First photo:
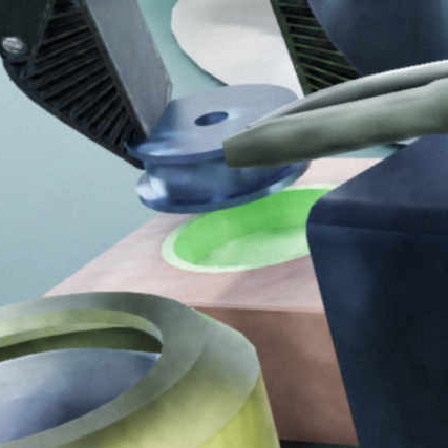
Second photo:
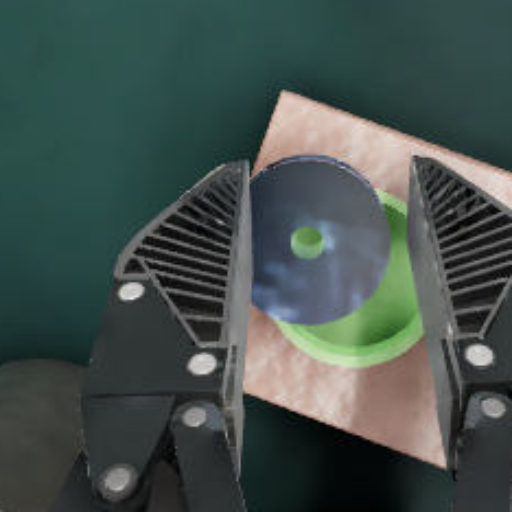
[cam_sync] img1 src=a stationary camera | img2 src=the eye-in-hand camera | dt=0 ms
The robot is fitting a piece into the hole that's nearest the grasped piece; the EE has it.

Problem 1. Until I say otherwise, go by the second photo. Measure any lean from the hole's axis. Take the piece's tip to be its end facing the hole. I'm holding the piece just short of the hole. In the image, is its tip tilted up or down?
Up

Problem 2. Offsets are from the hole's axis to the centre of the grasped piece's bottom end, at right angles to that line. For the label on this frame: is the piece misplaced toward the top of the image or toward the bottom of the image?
Top

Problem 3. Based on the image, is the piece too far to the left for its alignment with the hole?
Yes
